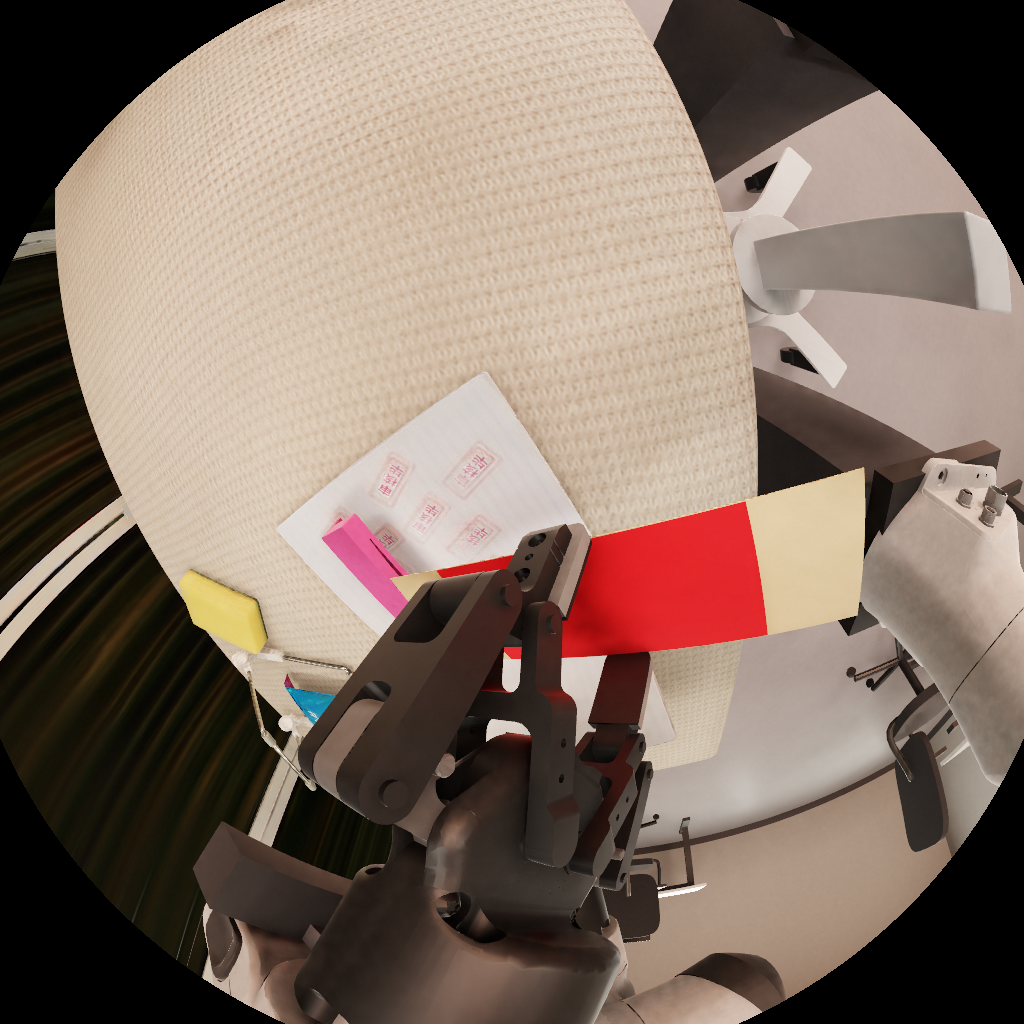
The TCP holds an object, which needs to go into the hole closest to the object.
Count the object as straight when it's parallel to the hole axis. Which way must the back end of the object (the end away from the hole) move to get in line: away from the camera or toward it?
Toward it
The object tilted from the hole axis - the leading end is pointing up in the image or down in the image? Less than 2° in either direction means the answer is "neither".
neither
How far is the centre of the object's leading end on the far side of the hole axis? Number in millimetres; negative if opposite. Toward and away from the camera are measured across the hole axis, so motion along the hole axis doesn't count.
-12.7
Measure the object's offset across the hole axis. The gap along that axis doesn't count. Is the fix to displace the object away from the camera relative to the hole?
Yes
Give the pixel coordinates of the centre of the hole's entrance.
[403, 578]
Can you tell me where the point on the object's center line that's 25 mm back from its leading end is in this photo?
[460, 621]
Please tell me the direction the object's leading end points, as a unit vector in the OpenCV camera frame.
[-0.80, 0.23, 0.55]
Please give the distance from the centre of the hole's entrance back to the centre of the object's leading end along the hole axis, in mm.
37.9 mm
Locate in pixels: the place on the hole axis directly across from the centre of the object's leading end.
[438, 571]
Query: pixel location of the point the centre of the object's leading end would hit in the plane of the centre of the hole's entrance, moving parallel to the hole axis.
[394, 624]
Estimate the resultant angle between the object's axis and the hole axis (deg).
6°
